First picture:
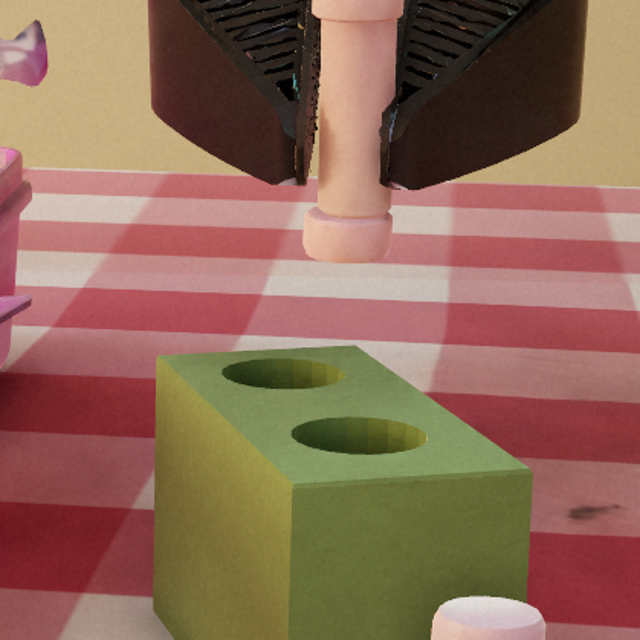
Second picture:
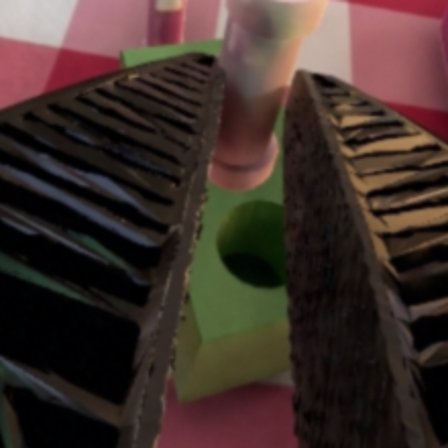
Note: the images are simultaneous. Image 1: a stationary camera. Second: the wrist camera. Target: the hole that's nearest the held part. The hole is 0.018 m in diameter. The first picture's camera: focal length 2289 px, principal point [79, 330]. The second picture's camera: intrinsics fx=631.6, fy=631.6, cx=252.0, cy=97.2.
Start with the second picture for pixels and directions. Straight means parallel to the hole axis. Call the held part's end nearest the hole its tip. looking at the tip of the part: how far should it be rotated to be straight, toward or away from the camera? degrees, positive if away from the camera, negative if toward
+3°
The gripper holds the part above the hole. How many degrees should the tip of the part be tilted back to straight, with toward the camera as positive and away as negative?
-3°
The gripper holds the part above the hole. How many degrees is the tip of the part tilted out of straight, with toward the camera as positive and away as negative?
+3°
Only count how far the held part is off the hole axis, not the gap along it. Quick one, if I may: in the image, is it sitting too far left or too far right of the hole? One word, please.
left
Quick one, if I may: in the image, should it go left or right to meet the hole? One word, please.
right
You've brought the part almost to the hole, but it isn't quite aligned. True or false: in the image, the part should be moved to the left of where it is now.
False
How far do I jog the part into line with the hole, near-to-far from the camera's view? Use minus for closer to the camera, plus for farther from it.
-1.7 mm
